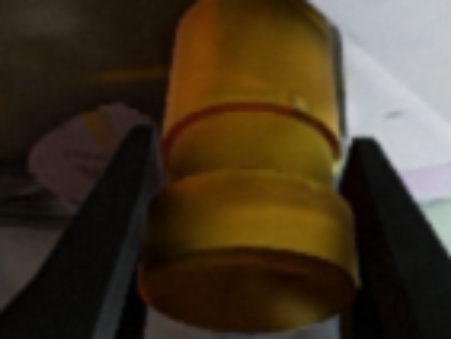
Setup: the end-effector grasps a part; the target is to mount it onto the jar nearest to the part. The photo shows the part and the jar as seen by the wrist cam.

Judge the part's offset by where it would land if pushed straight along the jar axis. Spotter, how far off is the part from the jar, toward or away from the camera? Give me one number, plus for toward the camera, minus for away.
+2.2 mm
